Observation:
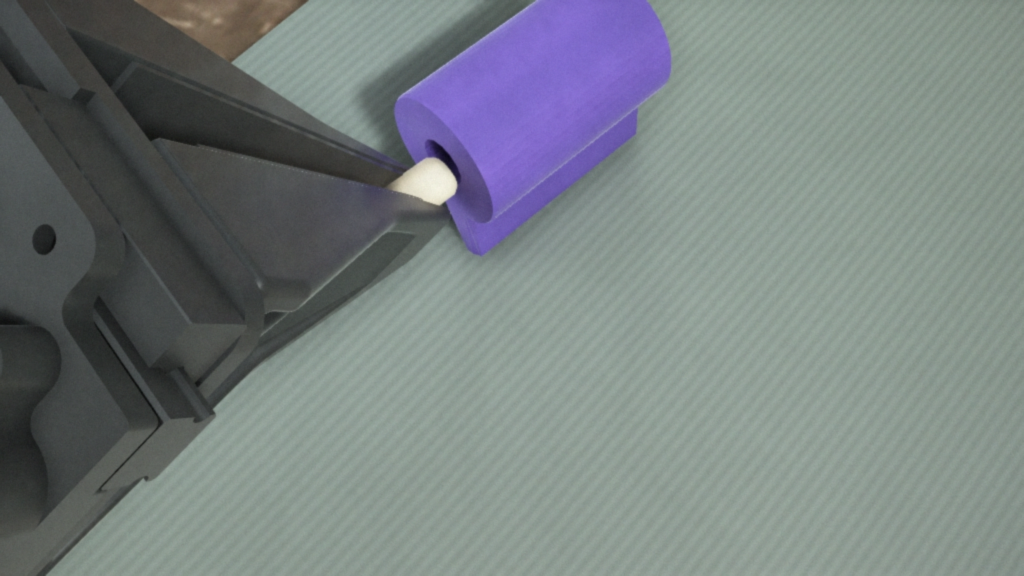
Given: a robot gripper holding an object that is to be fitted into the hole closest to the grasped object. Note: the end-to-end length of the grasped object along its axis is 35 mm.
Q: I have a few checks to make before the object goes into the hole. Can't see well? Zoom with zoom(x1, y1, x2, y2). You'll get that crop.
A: zoom(410, 140, 510, 240)
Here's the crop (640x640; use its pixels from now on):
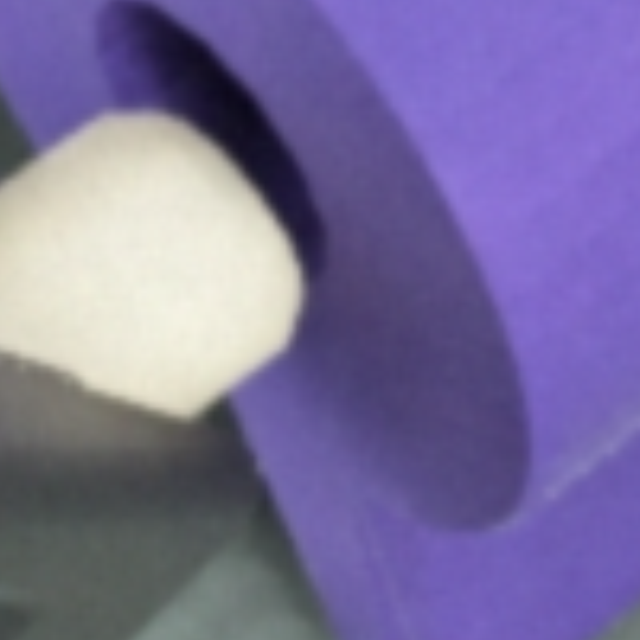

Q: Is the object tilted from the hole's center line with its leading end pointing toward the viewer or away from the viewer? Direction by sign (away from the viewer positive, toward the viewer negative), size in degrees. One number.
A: 0

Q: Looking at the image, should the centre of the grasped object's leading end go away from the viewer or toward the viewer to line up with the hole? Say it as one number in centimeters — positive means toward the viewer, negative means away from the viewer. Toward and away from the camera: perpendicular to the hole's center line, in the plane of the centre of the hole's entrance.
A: -0.05

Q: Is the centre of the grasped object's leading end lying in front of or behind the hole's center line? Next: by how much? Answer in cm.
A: 0.05 cm in front

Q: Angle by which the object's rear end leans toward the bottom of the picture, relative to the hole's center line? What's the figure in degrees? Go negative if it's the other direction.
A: -1

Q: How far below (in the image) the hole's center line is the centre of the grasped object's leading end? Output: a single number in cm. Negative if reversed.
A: +0.18

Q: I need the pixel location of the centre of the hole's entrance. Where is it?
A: (209, 142)

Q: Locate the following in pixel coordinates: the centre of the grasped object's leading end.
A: (236, 203)

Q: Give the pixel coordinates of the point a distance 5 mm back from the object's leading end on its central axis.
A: (94, 306)

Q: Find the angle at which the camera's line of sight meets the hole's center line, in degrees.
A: 71

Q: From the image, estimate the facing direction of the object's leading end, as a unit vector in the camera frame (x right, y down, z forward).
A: [0.75, -0.59, 0.30]

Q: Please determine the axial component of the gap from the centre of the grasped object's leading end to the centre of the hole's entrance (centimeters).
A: 0.06

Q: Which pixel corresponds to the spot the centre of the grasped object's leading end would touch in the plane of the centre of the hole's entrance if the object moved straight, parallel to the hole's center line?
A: (252, 191)
